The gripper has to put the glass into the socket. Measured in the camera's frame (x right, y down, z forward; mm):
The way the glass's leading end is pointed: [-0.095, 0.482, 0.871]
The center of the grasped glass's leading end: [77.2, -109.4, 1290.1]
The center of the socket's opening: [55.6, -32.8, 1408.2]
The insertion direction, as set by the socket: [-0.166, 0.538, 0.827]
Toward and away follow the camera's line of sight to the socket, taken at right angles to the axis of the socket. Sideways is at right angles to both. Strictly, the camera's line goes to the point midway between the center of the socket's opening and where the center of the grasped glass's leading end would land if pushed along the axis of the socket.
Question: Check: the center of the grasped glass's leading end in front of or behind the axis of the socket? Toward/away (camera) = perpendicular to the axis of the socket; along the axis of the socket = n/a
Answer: In front
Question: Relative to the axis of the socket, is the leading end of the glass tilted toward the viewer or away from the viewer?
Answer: Away
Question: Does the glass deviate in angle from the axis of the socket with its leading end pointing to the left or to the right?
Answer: Right
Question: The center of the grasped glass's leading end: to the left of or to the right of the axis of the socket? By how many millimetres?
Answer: 2 mm left
